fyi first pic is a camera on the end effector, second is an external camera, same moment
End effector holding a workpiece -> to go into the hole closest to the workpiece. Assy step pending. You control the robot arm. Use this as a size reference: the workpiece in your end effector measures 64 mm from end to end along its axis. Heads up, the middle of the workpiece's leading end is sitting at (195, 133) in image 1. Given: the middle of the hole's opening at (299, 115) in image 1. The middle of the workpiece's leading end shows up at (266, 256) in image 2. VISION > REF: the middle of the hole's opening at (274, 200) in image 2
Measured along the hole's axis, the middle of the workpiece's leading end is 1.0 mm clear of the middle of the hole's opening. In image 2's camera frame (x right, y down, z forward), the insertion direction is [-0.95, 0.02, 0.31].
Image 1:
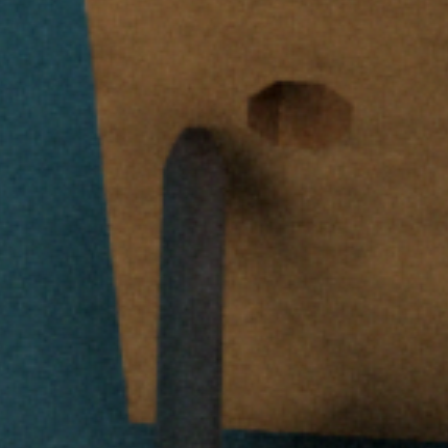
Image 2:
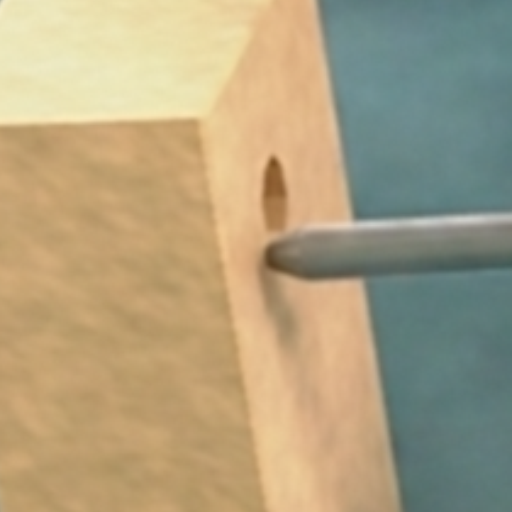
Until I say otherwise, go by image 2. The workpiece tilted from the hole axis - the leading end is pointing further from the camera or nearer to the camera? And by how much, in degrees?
nearer, 3°
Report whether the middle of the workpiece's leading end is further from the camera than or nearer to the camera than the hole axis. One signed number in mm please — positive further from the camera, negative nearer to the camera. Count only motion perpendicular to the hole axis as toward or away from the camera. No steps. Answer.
-6.6
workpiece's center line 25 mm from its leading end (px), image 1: (188, 404)
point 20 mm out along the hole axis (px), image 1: (283, 331)
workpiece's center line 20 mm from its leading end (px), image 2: (471, 245)
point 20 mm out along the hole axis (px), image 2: (475, 194)
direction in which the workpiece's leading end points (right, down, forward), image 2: [-0.96, 0.05, 0.26]
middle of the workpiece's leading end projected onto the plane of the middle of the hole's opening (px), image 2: (256, 256)
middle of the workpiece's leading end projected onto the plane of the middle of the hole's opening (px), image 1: (196, 123)
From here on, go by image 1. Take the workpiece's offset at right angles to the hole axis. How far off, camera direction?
2.2 mm too far from the camera.
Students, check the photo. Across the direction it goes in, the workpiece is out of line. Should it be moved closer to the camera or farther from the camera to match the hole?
Closer
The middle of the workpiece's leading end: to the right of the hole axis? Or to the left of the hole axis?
left
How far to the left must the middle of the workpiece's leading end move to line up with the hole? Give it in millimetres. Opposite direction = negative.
-8.2
